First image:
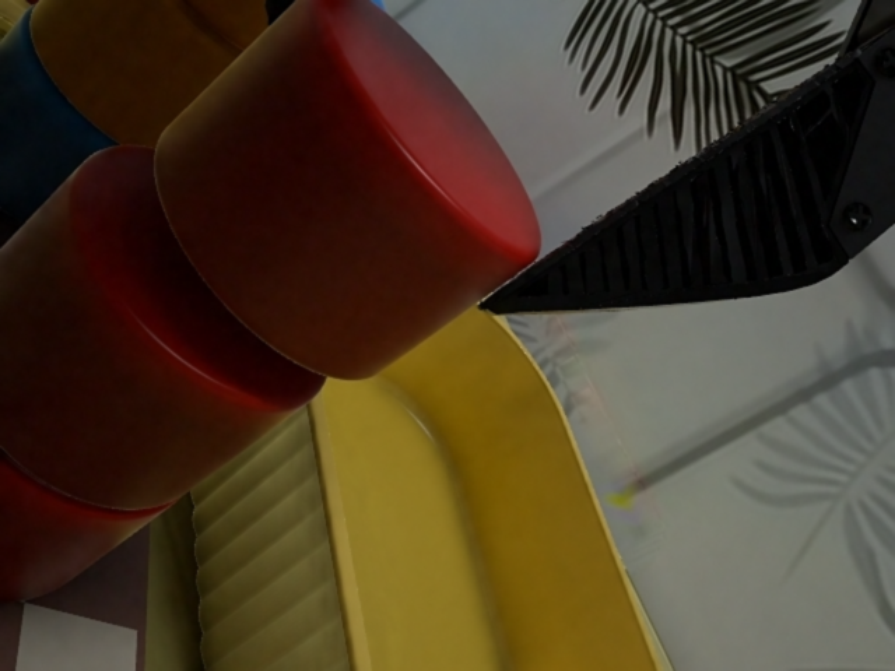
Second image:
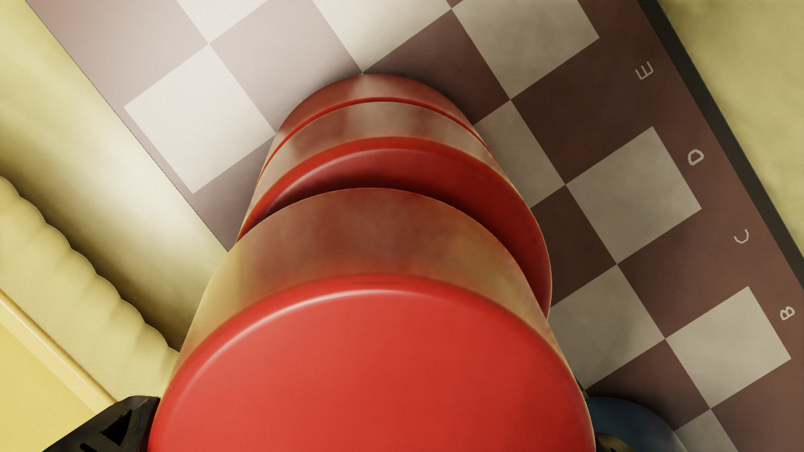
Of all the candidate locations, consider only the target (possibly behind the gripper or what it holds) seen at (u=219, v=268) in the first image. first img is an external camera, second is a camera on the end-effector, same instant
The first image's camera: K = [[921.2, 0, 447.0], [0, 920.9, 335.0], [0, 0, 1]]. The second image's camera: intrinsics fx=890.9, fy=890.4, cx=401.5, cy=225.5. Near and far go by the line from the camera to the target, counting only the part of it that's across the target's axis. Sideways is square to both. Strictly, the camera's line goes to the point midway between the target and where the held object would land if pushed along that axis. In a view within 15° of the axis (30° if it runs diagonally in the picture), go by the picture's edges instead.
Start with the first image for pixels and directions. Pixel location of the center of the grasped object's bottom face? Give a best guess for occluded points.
(279, 251)
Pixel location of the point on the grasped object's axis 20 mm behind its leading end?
(363, 181)
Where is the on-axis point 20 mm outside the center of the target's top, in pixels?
(300, 198)
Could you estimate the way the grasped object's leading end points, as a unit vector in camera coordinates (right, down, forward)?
[-0.76, 0.55, 0.36]
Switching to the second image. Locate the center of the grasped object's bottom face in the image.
(368, 348)
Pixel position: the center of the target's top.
(392, 299)
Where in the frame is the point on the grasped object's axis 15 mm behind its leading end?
(370, 396)
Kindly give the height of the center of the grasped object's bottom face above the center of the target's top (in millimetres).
8.3
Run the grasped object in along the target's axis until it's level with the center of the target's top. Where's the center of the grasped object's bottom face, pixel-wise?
(367, 326)
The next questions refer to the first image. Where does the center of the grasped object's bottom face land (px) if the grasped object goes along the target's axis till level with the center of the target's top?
(247, 279)
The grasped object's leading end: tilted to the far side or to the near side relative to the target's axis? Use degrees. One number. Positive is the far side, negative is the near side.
-1
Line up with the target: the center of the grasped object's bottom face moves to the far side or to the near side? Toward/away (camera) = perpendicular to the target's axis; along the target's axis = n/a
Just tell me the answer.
near side
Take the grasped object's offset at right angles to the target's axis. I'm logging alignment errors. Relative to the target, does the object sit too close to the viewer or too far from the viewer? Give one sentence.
It sits too far from the viewer.
